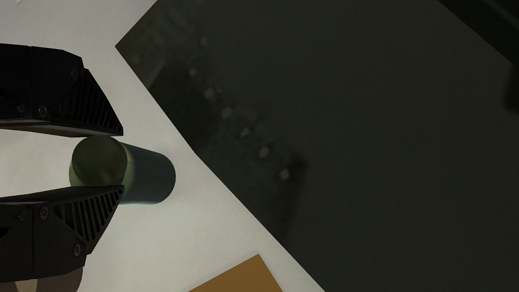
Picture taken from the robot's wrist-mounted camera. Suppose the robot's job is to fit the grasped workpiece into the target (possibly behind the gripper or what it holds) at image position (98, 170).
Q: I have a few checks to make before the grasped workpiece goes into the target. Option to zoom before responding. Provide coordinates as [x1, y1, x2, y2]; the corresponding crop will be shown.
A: [50, 100, 210, 260]
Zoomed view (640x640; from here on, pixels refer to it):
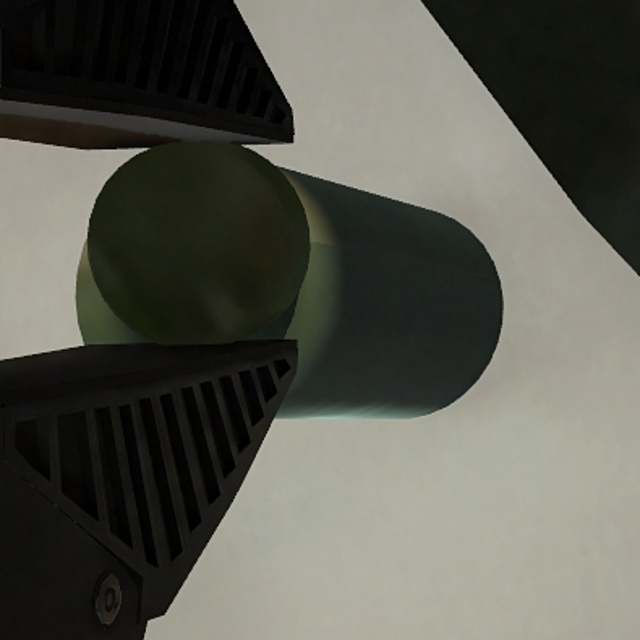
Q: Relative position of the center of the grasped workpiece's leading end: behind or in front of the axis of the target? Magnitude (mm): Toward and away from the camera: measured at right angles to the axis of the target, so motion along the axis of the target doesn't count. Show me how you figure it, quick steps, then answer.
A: Leading end at (211, 240), target at (193, 282)
Gap along the axis ≈ 19.6 mm
Pushed straight in, it lands at (293, 255)
Its miss has a component of 92.7 px toward the viewer
Scale that way ≈ 6.41 px/mm
Offset = 92.7 / 6.41 = 14.5 mm
Final answer: in front, 14.5 mm
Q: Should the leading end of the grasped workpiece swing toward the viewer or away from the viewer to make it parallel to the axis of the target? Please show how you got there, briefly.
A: Leading end at (211, 240)
10 mm back along its center line: (175, 250)
If it were straight, that would be at (164, 231)
The difference has a component of 12.8 px toward the viewer
At about 7.32 px/mm, that's 12.8 / 7.32 = 1.7 mm
Its rear end leans asin(1.7 / 10) = 10° that way, so its leading end points away from the viewer
Final answer: toward
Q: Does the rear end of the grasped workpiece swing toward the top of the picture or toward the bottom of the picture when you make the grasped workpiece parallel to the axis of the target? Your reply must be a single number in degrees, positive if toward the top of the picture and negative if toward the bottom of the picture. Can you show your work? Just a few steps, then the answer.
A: Leading end at (211, 240)
10 mm back along its center line: (175, 250)
If it were straight, that would be at (164, 231)
The difference has a component of 17.0 px toward the bottom of the picture
At about 8.31 px/mm, that's 17.0 / 8.31 = 2.0 mm
Its rear end leans asin(2.0 / 10) = 12° that way, so its leading end points toward the top of the picture
Final answer: +12
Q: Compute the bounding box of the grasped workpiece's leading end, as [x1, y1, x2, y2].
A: [112, 138, 311, 341]
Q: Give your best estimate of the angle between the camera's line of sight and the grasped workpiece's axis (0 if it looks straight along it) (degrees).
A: 25 degrees
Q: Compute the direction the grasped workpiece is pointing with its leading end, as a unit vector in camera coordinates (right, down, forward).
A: [0.05, -0.09, 1.00]
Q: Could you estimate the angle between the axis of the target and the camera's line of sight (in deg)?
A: 34 degrees
